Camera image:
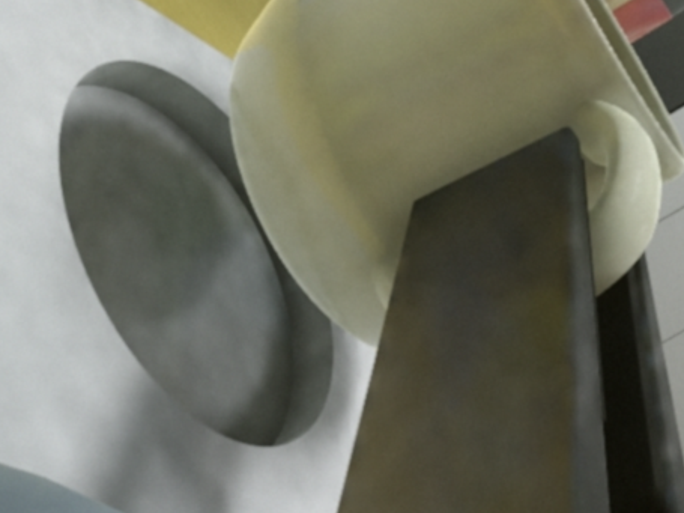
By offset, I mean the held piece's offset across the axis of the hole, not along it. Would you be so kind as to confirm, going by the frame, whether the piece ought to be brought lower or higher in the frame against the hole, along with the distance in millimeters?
Higher, 4 mm
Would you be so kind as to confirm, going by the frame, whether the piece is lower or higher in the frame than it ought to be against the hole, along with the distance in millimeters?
Lower, 4 mm
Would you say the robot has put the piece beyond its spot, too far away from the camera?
Yes
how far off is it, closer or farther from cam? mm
farther, 12 mm
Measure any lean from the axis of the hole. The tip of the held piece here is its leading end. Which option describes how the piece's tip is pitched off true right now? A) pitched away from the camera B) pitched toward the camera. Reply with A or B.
A
